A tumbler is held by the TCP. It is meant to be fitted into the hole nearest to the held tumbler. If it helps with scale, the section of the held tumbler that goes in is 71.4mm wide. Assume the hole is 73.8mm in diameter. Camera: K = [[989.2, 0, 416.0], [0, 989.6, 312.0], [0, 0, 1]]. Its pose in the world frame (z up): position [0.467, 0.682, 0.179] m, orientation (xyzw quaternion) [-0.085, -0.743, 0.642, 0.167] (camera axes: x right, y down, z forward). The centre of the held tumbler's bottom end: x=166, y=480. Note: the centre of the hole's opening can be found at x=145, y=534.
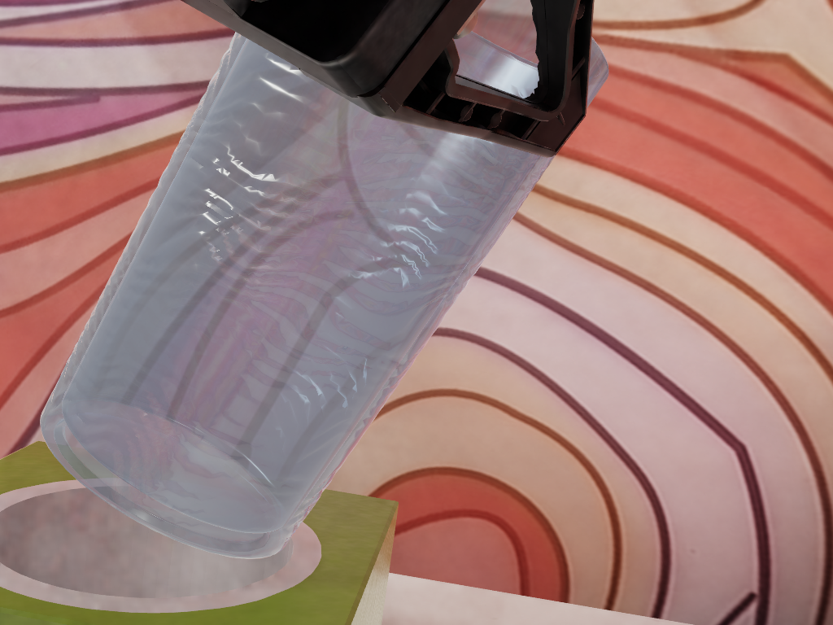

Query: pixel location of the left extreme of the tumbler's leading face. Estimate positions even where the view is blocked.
x=38, y=419

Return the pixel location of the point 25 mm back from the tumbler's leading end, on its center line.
x=216, y=395

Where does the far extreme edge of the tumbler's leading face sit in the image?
x=172, y=437

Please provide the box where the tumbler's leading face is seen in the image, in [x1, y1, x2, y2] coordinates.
[37, 407, 284, 563]

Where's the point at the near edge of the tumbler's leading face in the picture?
x=157, y=536

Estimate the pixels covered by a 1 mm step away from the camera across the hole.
1.5

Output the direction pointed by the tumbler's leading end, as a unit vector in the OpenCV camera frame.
[-0.52, 0.85, 0.07]

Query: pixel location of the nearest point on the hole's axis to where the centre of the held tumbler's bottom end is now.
x=151, y=480

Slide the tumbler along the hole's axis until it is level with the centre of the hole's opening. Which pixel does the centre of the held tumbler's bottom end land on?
x=160, y=534

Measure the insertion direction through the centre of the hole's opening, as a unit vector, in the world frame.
[0.00, 0.00, -1.00]

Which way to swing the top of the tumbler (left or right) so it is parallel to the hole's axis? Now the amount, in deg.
23.0° left

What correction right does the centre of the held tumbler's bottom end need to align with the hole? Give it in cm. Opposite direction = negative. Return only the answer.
-0.36

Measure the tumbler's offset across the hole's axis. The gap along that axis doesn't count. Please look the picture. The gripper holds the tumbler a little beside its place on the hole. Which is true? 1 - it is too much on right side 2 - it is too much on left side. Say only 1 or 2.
1

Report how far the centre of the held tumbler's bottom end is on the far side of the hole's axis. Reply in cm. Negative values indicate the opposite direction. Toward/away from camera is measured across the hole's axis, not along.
+0.03

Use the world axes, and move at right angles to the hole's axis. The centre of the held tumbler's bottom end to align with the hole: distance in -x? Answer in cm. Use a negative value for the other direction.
-0.36

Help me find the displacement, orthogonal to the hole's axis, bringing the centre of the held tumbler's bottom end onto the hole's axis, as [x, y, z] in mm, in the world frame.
[3.6, -0.1, 0.0]
